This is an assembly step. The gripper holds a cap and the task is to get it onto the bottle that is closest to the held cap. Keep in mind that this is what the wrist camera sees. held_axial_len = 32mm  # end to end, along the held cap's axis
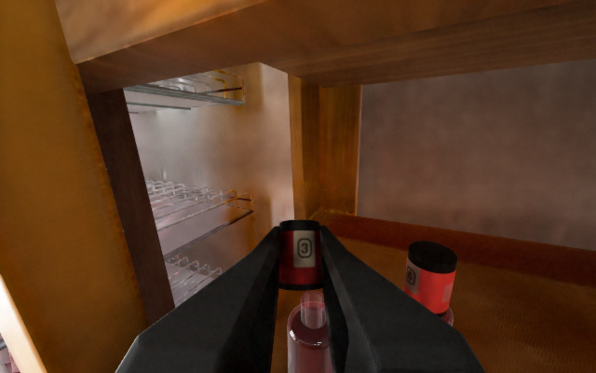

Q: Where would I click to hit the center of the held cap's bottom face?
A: (300, 286)
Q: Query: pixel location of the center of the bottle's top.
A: (313, 299)
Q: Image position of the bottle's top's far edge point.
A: (312, 290)
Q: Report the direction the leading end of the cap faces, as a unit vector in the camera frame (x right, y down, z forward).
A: [0.01, 0.96, -0.29]
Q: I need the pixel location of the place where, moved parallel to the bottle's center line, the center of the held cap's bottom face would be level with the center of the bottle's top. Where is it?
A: (301, 300)
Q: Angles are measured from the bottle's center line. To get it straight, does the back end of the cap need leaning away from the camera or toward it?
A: Toward the camera
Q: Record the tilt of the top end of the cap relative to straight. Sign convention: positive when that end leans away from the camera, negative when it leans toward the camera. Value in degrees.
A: 33°
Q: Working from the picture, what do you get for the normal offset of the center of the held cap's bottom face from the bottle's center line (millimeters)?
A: 6.2
